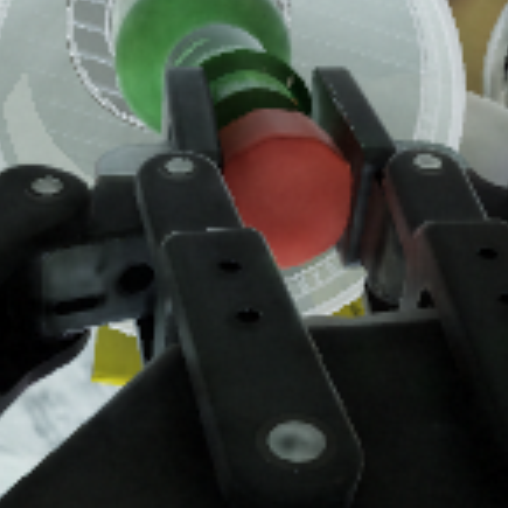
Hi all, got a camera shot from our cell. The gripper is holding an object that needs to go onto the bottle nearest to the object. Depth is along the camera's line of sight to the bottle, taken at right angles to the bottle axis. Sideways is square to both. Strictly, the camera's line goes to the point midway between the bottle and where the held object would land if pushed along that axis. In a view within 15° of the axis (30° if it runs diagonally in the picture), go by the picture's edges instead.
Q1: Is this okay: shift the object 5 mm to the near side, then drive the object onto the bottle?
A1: No. Swing the object's back end 3° to the near side, pivoting on its leading end. Then make that move, and push it straight on.

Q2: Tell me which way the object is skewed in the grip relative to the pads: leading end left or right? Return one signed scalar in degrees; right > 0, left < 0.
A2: 0
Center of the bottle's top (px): (254, 145)
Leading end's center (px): (269, 172)
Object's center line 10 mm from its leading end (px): (280, 194)
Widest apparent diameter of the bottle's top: 118 px
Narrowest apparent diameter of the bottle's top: 110 px
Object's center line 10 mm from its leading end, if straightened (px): (279, 192)
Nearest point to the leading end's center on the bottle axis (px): (256, 148)
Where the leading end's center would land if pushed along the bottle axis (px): (267, 169)
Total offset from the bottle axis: 5 mm
